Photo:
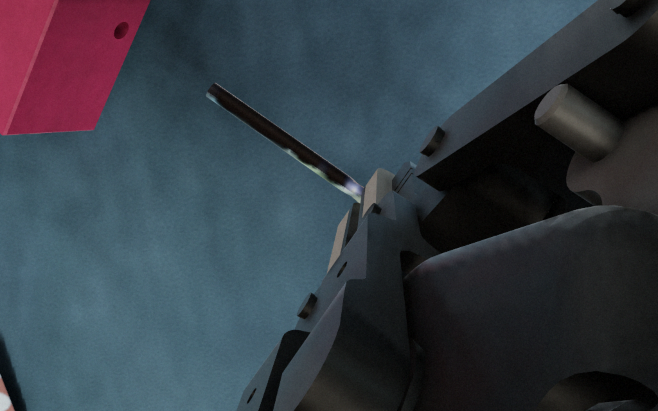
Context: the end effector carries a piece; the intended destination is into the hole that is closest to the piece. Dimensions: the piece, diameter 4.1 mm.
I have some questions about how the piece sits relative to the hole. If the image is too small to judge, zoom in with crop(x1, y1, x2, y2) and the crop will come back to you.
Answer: crop(50, 0, 330, 280)
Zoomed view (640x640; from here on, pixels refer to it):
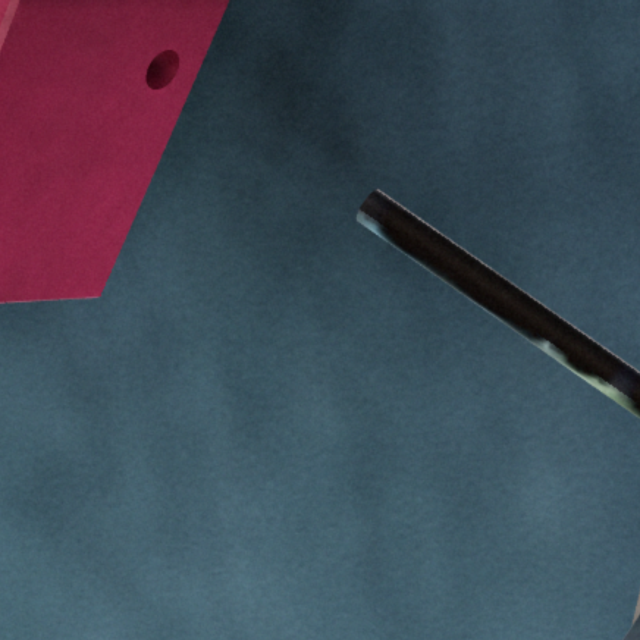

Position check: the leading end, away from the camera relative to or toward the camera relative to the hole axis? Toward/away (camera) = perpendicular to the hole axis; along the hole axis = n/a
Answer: away
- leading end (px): (368, 205)

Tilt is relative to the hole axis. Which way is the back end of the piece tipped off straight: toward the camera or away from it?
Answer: The back end is tipped away from the camera.

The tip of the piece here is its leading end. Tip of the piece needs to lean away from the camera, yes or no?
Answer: Yes
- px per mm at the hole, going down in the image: 9.2
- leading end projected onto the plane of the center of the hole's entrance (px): (182, 74)
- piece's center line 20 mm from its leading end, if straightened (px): (512, 306)
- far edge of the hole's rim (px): (174, 77)
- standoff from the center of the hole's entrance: 27.6 mm
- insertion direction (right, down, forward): [-0.79, -0.57, 0.24]

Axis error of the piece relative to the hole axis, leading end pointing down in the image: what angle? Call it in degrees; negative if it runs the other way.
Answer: 0

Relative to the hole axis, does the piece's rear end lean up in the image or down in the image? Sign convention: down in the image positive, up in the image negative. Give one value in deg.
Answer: 0
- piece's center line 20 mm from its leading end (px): (520, 311)
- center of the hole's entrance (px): (162, 69)
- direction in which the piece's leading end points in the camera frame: [-0.82, -0.57, 0.04]
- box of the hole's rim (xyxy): [145, 49, 179, 89]
